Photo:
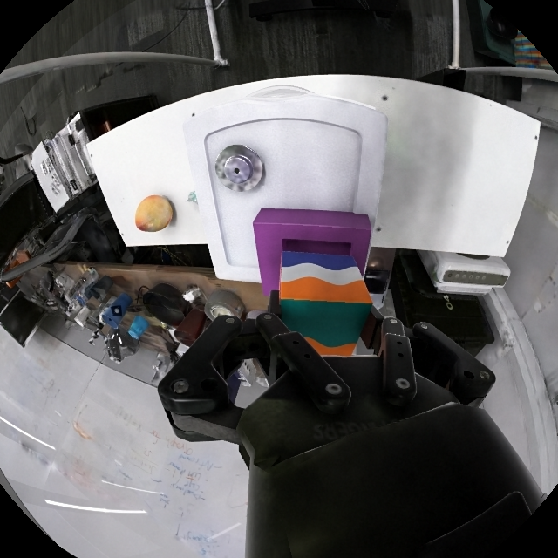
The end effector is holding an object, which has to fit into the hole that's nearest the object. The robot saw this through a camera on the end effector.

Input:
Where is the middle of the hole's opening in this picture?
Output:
[316, 268]
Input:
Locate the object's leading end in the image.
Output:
[313, 282]
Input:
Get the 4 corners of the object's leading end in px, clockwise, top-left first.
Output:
[281, 250], [353, 255], [339, 309], [277, 306]
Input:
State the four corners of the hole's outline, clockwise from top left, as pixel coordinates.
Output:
[282, 238], [353, 243], [345, 295], [285, 290]
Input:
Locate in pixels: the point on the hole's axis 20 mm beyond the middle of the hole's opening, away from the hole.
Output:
[314, 283]
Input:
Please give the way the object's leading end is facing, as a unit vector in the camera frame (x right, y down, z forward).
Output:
[0.03, -0.58, 0.82]
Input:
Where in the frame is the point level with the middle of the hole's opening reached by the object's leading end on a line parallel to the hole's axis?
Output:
[316, 262]
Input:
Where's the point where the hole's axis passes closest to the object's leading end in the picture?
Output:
[314, 288]
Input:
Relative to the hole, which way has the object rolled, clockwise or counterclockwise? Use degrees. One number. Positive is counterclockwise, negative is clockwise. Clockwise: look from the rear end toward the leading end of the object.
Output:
-6
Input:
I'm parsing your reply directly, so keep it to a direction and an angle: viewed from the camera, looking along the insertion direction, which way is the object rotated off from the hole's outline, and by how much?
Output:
clockwise 6°
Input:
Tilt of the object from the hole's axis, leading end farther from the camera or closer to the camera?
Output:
farther
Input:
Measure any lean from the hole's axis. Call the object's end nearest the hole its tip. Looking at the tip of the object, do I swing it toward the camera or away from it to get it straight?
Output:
Toward
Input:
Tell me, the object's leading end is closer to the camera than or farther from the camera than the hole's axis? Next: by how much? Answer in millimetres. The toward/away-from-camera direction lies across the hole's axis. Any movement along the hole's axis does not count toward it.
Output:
closer, 7.0 mm
